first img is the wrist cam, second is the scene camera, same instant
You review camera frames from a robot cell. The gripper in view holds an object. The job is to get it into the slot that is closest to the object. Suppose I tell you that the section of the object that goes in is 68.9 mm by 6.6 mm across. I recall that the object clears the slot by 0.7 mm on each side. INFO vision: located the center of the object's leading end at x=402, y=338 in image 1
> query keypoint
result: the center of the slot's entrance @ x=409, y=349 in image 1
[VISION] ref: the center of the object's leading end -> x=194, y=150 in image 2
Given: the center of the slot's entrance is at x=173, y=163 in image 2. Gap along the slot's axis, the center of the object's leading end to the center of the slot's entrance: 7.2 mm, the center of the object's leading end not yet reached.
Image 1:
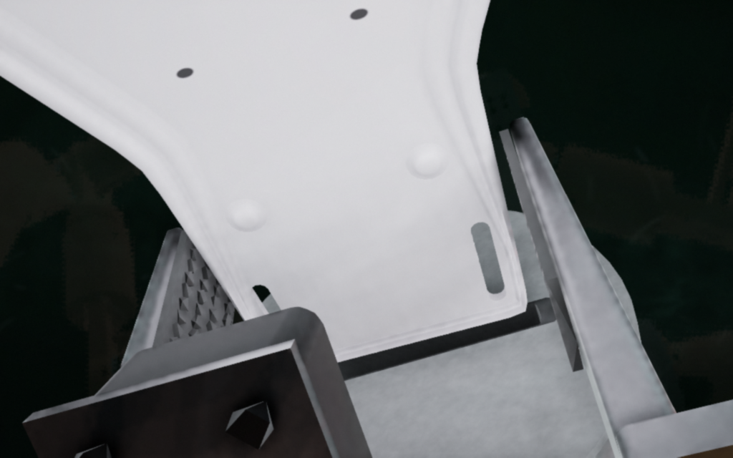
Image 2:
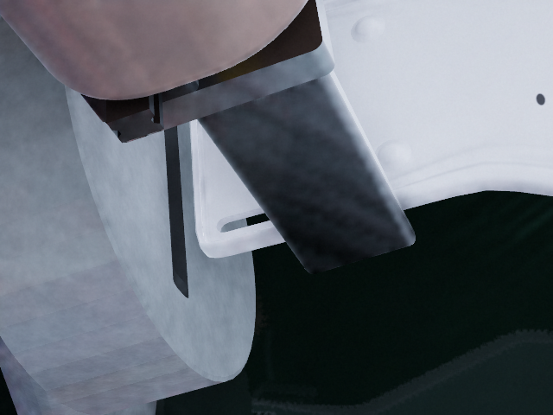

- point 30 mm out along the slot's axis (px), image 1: x=372, y=268
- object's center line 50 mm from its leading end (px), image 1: x=334, y=187
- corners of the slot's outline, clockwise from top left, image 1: x=286, y=373, x=535, y=301, x=543, y=323, x=285, y=396
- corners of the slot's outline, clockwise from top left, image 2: x=160, y=54, x=172, y=72, x=187, y=285, x=173, y=270
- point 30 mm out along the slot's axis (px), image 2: x=280, y=128
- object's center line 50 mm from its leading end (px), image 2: x=380, y=90
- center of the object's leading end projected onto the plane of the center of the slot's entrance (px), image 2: x=169, y=158
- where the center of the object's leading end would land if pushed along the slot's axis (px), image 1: x=410, y=356

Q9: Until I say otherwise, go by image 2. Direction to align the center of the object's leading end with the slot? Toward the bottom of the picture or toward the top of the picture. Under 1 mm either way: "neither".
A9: down

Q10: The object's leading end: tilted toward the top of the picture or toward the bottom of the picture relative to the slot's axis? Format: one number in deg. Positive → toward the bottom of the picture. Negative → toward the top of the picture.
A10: 0

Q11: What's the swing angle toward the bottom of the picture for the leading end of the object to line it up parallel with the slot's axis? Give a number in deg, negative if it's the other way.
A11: 0

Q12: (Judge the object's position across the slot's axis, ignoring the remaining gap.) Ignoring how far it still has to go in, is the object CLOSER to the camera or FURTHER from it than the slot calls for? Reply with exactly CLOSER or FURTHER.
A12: CLOSER

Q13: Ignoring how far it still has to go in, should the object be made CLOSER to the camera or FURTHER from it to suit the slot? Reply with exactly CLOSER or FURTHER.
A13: FURTHER

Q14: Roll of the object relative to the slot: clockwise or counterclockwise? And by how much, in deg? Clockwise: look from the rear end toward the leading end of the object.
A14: clockwise, 1°

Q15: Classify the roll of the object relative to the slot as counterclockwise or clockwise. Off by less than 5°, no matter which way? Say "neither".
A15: neither

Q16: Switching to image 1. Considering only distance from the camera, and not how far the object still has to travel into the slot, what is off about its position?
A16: It is too close to the camera

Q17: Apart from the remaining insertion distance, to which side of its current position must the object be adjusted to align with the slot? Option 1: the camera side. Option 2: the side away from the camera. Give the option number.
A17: 2
